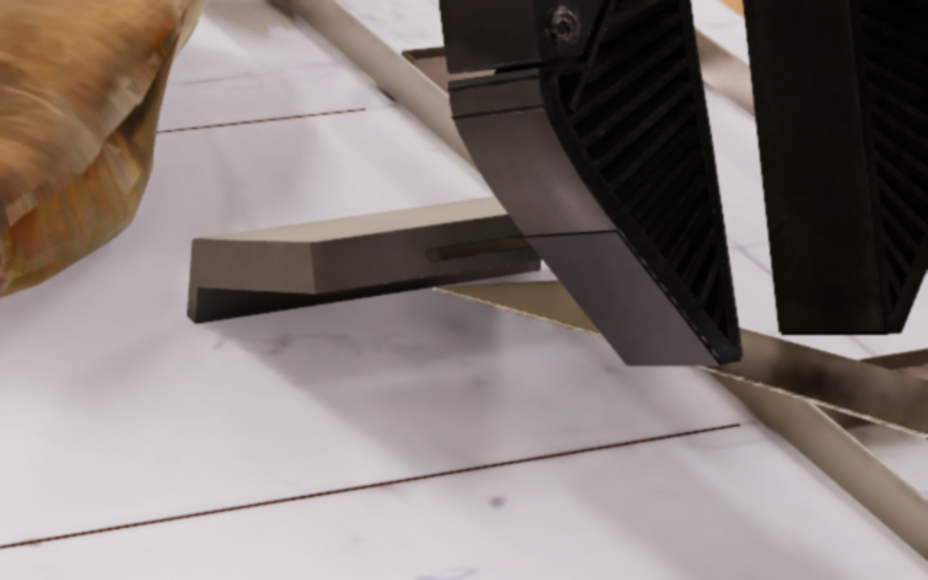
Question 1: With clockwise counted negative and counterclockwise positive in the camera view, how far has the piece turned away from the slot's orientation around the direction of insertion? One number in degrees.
-5°
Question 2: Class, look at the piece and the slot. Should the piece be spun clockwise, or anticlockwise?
anticlockwise
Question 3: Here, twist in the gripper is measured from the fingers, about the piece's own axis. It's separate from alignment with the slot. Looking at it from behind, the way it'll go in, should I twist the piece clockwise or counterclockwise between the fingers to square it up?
counterclockwise
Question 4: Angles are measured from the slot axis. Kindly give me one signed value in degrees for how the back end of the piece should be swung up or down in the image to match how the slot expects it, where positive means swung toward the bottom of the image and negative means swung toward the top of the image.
-7°
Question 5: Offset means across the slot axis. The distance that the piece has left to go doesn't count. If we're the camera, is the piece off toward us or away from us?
toward us
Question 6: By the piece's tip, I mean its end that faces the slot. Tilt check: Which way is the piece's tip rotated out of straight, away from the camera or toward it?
The tip is rotated 3° toward the camera.
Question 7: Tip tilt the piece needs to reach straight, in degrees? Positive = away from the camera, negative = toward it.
+3°
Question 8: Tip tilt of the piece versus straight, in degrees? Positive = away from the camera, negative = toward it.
-3°
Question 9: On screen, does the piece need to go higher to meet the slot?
Yes
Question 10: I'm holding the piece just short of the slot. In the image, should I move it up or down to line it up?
up
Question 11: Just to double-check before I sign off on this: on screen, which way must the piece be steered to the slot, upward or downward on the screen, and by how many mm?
Upward, 7 mm
